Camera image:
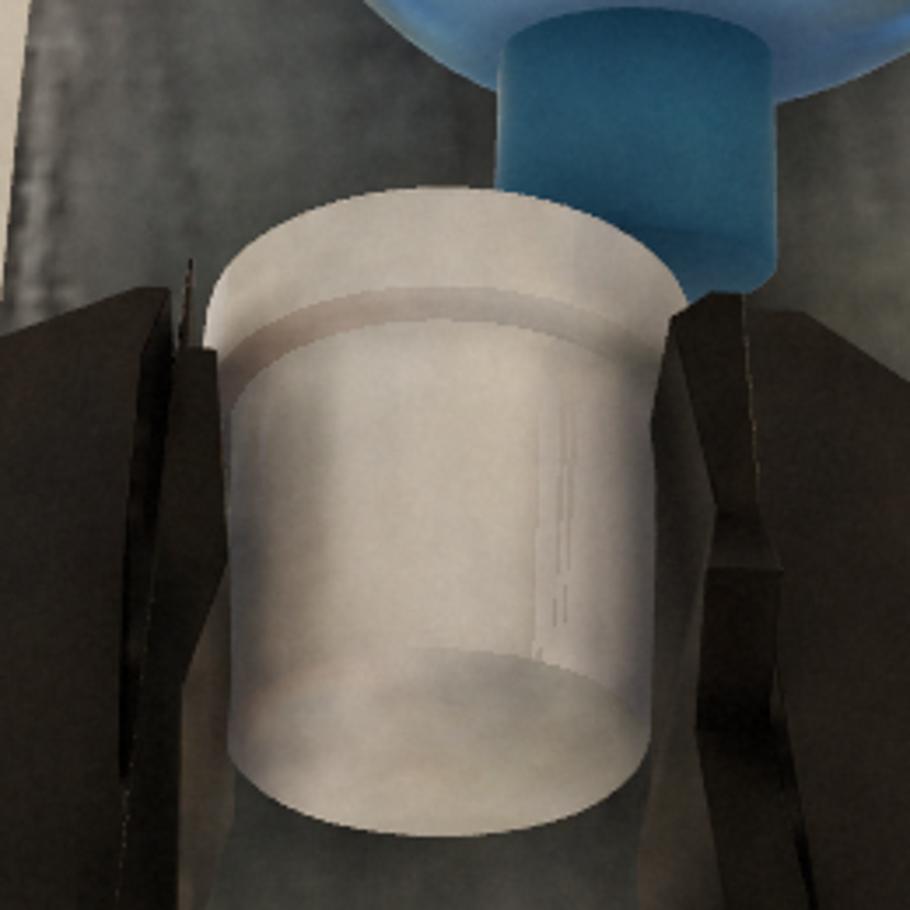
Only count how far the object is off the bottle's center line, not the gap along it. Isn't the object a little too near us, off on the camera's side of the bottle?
Yes
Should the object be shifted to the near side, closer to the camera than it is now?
No
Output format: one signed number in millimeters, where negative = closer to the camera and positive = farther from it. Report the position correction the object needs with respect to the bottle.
2
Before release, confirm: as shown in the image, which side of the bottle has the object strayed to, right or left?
Left
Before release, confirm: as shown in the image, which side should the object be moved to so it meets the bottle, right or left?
Right
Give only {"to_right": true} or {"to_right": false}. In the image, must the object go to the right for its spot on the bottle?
{"to_right": true}
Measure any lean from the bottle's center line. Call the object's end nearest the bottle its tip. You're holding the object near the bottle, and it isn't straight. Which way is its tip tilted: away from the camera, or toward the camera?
away
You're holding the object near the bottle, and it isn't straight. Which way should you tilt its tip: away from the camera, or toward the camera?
toward
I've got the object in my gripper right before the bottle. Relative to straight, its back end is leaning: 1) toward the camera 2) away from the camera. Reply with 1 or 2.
1
